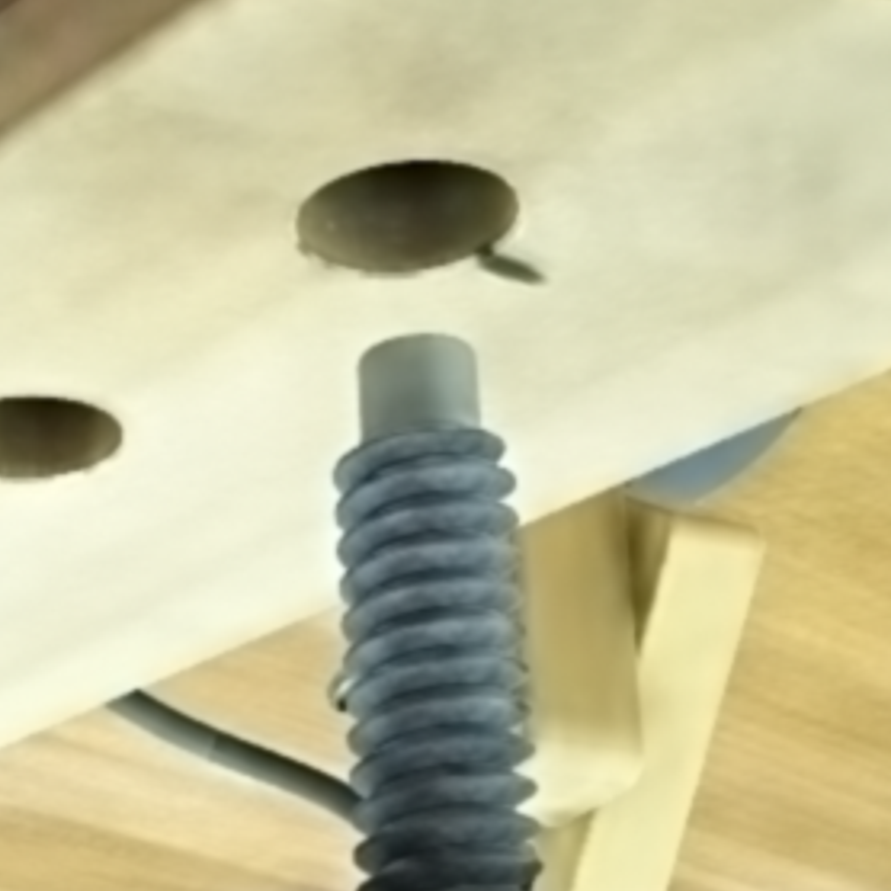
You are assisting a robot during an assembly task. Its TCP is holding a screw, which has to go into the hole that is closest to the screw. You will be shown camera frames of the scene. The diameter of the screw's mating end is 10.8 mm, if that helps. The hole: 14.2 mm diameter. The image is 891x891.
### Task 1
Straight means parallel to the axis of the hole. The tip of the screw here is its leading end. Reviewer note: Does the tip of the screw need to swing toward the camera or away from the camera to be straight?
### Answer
The tip needs to swing 4° away from the camera.
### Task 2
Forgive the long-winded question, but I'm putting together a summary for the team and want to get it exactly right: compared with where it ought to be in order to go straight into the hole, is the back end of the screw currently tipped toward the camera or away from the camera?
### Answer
Away
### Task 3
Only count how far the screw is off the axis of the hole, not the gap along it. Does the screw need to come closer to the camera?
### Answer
No.
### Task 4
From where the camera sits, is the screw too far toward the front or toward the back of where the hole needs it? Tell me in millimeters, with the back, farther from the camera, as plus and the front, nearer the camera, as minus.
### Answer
-5.9 mm
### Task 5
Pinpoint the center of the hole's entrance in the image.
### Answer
(406, 221)
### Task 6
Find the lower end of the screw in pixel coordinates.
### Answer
(415, 354)
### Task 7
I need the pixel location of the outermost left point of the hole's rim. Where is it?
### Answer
(295, 232)
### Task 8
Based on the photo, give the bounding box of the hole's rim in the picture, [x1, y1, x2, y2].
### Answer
[296, 162, 519, 276]
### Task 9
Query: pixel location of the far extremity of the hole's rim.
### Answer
(409, 275)
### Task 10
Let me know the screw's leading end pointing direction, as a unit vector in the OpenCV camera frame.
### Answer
[-0.01, -0.97, 0.25]
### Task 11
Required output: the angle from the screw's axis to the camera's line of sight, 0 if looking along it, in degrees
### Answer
66
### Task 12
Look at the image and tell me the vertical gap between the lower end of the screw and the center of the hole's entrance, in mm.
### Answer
12.8
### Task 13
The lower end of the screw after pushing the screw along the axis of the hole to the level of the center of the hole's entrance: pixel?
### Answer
(405, 173)
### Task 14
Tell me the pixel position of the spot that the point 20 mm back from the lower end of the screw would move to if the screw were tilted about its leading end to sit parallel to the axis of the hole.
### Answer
(433, 652)
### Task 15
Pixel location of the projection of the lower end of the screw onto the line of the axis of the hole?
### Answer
(416, 397)
